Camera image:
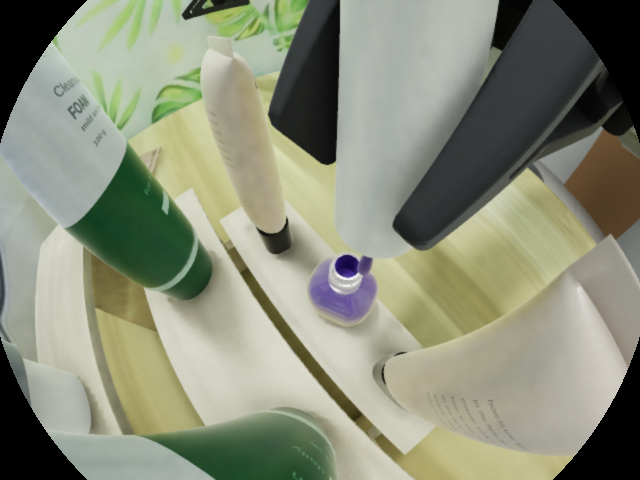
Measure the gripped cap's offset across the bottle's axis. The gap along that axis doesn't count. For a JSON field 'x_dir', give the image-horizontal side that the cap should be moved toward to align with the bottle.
left
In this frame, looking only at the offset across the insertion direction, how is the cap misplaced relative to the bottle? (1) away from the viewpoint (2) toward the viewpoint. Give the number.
2
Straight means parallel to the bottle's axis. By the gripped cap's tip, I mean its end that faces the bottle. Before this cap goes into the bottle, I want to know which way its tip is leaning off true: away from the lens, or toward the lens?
Away from the lens
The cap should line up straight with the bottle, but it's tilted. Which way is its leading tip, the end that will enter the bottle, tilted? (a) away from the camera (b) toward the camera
a
